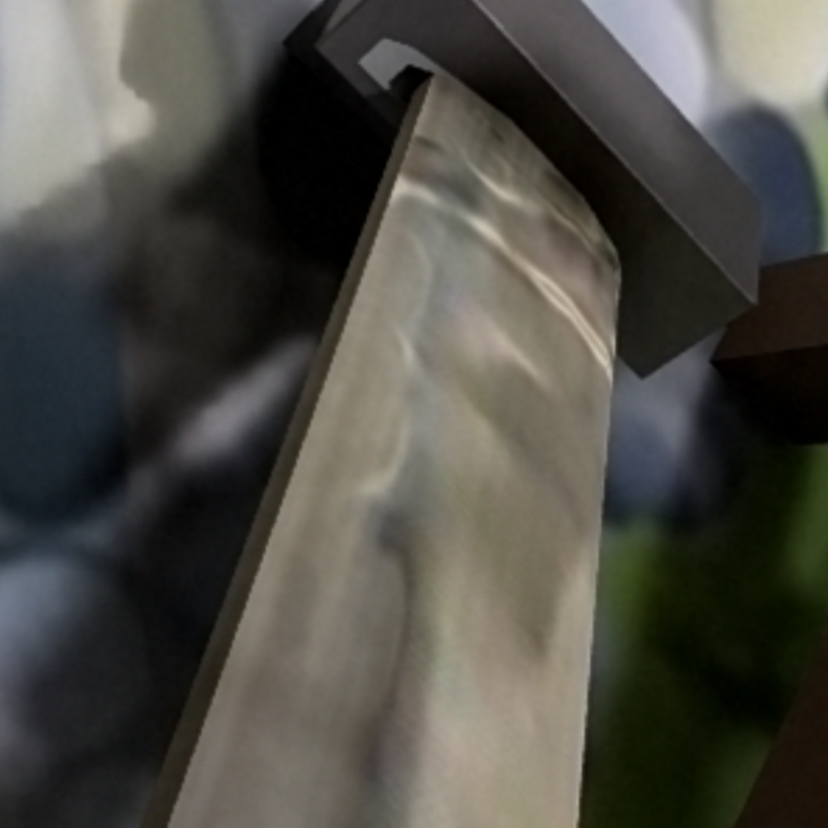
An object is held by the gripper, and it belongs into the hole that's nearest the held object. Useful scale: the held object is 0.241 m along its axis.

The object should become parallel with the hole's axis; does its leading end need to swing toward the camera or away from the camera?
Toward
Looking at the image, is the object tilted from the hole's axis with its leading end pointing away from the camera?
Yes
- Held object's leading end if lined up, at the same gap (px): (503, 169)
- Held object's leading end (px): (528, 175)
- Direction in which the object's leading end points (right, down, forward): [0.14, -0.58, 0.80]
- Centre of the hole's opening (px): (504, 168)
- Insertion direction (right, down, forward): [0.20, -0.63, 0.75]
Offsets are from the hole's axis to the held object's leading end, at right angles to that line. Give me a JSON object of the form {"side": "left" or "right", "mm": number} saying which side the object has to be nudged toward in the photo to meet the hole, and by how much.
{"side": "left", "mm": 4}
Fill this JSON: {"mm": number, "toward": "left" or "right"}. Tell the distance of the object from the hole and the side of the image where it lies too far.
{"mm": 4, "toward": "right"}
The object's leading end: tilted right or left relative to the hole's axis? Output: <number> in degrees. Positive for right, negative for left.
-2
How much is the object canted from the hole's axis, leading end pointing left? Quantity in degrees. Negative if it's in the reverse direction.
2
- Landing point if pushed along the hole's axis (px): (529, 174)
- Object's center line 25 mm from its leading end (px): (516, 238)
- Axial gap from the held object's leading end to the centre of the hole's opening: 1 mm
